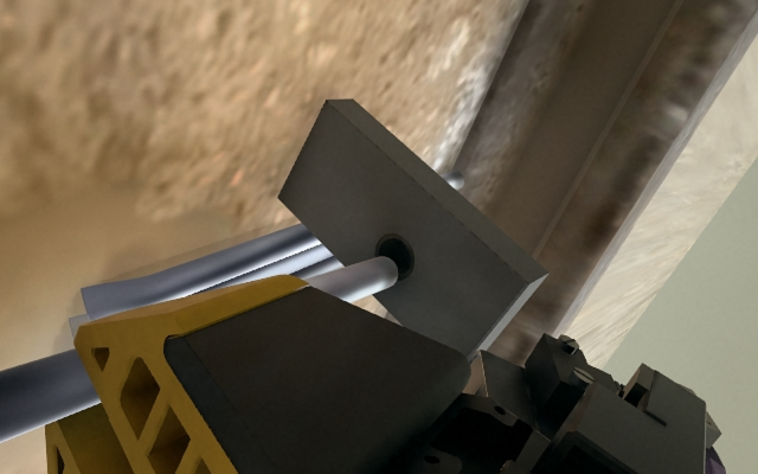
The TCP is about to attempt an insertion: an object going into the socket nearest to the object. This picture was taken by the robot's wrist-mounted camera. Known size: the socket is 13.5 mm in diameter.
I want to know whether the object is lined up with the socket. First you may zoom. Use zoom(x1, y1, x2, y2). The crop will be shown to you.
zoom(310, 200, 450, 340)
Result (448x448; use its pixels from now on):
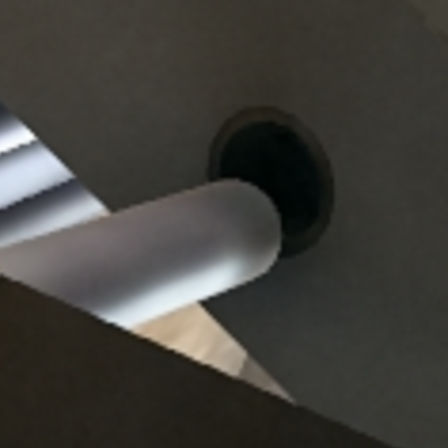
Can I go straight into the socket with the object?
No. Swing the object's tail end 9 deg away from the camera, pivoting on its leading end. Shift the object 4 mm up in the image and 6 mm toward the camera. Then guide it straight in.
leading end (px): [235, 230]
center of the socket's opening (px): [269, 182]
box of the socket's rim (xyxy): [219, 120, 321, 243]
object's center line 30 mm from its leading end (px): [95, 279]
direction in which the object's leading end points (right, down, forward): [0.46, -0.11, 0.88]
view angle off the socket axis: 37 deg
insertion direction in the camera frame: [0.59, -0.18, 0.79]
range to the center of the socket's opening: 23.6 cm
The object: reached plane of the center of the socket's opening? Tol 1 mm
yes
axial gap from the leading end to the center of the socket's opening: 1 mm
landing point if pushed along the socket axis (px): [240, 228]
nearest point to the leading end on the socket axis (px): [264, 184]
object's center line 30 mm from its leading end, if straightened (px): [58, 296]
